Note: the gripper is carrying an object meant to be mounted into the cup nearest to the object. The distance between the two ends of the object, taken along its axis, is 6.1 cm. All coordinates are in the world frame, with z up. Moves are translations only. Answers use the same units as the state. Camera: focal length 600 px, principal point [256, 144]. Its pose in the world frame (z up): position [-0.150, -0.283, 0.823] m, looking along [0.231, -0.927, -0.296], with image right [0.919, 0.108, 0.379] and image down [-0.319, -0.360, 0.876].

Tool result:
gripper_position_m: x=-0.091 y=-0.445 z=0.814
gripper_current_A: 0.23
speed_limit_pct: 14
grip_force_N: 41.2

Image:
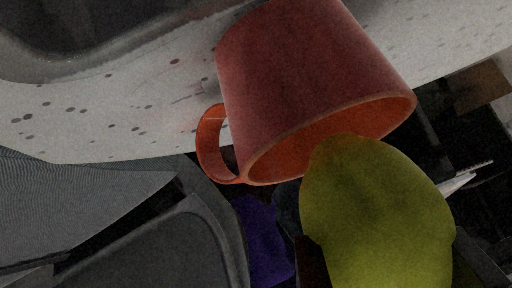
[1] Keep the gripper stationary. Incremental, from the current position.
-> x=0.000 y=0.000 z=0.000
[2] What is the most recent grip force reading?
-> 41.2 N
